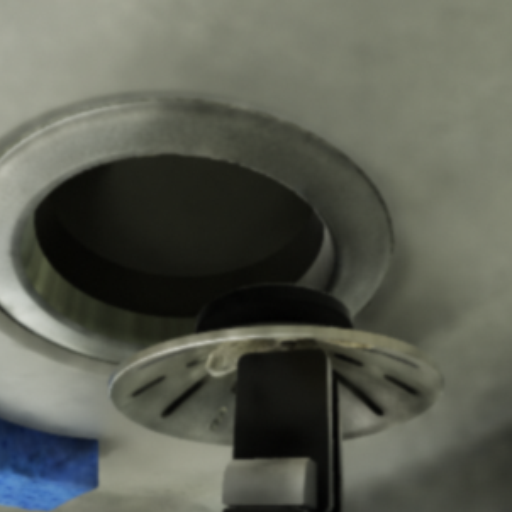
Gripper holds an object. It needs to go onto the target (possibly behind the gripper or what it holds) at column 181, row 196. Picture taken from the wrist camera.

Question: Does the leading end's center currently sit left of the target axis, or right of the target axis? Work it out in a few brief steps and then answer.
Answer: Leading end at (274, 315), target at (181, 196)
Gap along the axis ≈ 40.0 mm
Pushed straight on, it lands at (265, 206)
Its miss has a component of 84.8 px right
Scale that way ≈ 3.23 px/mm
Offset = 84.8 / 3.23 = 26.3 mm
Final answer: right

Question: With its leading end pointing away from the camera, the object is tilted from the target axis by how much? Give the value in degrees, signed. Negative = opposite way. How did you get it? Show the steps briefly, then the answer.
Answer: Leading end at (274, 315)
10 mm back along its center line: (275, 349)
If it were straight, that would be at (276, 348)
The difference has a component of 0.9 px away from the camera
At about 1.79 px/mm, that's 0.9 / 1.79 = 0.5 mm
Its tail end leans asin(0.5 / 10) = 3° that way, so its leading end points toward the camera
Final answer: -3

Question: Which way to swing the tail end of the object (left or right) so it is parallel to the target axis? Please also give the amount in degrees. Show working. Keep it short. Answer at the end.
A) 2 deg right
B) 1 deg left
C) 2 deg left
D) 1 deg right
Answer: Leading end at (274, 315)
10 mm back along its center line: (275, 349)
If it were straight, that would be at (276, 348)
The difference has a component of 1.6 px left
At about 3.82 px/mm, that's 1.6 / 3.82 = 0.4 mm
Its tail end leans asin(0.4 / 10) = 2° that way, so its leading end points right
Final answer: A

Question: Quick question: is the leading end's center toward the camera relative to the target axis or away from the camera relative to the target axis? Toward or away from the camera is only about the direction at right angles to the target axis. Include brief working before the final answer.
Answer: Leading end at (274, 315), target at (181, 196)
Gap along the axis ≈ 40.0 mm
Pushed straight on, it lands at (265, 206)
Its miss has a component of 10.6 px away from the camera
Scale that way ≈ 2.22 px/mm
Offset = 10.6 / 2.22 = 4.8 mm
Final answer: away

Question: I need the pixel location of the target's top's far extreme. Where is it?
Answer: (189, 275)

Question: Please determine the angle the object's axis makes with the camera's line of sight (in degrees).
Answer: 62

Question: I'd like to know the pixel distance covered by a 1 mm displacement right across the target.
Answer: 3.2

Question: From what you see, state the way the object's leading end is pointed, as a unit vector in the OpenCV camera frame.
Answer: [-0.04, -0.87, 0.50]

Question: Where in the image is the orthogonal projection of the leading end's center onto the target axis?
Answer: (175, 308)

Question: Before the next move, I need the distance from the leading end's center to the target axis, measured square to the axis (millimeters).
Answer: 26.7

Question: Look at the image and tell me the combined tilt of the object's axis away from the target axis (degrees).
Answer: 4
